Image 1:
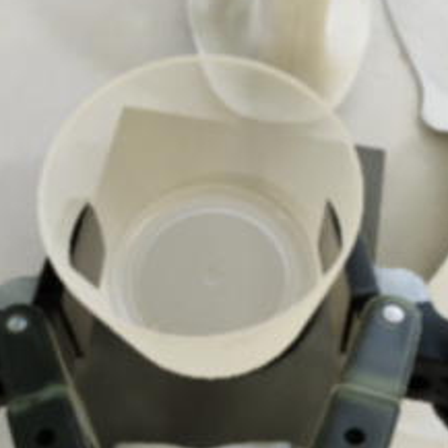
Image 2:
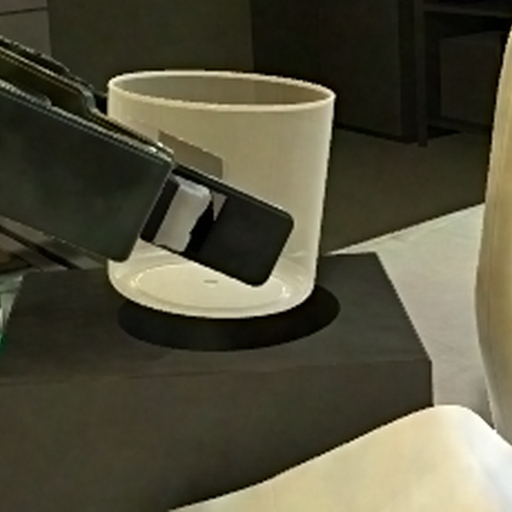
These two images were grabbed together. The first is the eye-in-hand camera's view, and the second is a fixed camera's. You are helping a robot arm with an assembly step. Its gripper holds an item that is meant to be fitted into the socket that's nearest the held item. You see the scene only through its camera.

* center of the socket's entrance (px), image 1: (223, 269)
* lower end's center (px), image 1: (212, 278)
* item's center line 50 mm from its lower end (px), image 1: (200, 200)
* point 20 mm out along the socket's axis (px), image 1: (221, 252)
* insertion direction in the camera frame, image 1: [0.02, 0.41, 0.91]
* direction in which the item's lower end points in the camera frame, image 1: [0.03, 0.51, 0.86]
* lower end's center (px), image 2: (210, 288)
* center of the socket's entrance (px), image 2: (227, 309)
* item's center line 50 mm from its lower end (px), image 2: (219, 120)
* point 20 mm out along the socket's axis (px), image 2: (224, 242)
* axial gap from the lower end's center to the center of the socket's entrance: 5.7 mm
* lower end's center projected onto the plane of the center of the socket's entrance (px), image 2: (211, 307)
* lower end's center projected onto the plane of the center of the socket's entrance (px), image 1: (213, 282)

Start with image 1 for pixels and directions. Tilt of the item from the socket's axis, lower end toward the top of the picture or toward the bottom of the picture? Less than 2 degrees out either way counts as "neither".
down

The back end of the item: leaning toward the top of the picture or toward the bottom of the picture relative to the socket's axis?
up

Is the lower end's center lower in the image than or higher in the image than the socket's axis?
lower

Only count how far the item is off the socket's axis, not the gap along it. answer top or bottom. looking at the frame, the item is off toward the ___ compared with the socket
bottom

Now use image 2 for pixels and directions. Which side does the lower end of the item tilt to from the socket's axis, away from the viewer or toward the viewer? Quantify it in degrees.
toward, 2 degrees
